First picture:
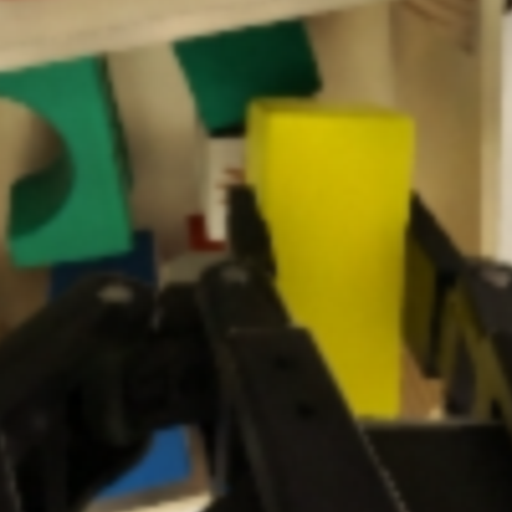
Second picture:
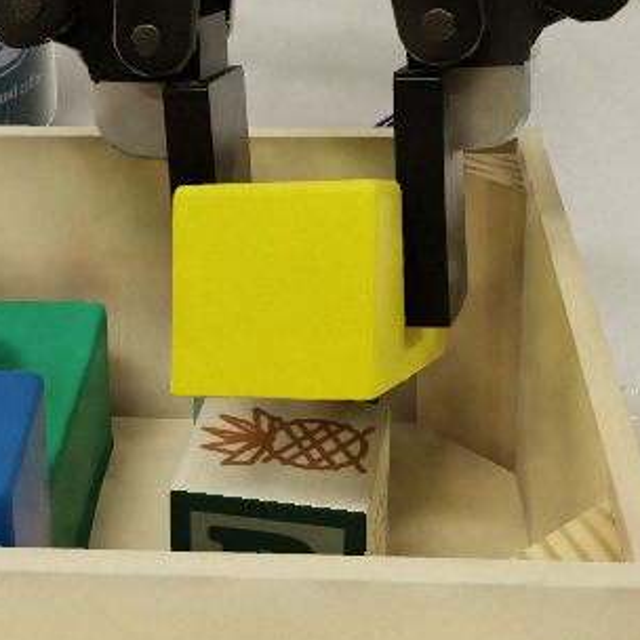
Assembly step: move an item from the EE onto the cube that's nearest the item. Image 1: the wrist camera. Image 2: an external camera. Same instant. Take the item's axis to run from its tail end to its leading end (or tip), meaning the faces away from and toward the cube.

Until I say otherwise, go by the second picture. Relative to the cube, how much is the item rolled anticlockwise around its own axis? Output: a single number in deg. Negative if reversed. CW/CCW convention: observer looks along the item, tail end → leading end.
-3

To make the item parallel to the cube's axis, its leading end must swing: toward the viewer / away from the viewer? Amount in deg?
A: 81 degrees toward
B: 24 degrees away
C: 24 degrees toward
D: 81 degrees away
B

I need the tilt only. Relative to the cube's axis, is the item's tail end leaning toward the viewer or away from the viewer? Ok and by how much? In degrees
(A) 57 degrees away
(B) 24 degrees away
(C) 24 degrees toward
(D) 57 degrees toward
B

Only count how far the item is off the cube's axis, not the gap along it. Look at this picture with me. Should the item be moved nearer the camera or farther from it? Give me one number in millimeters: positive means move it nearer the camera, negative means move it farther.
-2.9 mm

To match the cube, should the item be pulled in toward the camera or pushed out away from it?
Pushed out
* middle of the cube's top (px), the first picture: (270, 187)
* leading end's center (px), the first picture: (307, 229)
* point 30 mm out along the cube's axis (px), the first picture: (297, 271)
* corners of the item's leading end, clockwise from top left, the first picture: (248, 97), (376, 101), (364, 357), (238, 356)
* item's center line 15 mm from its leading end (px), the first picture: (318, 248)
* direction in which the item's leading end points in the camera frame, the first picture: [-0.06, -0.06, 1.00]
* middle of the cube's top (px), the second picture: (283, 444)
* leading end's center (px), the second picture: (319, 374)
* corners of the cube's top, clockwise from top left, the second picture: (208, 383), (395, 402), (368, 512), (163, 488)
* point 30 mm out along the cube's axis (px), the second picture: (282, 272)
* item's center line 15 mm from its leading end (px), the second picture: (317, 274)
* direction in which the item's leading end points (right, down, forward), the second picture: [0.02, 1.00, -0.01]
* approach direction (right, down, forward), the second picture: [0.04, 0.92, 0.40]
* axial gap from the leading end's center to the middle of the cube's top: 14.3 mm
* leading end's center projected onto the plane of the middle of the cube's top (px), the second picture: (319, 454)
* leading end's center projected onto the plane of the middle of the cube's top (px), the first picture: (294, 192)
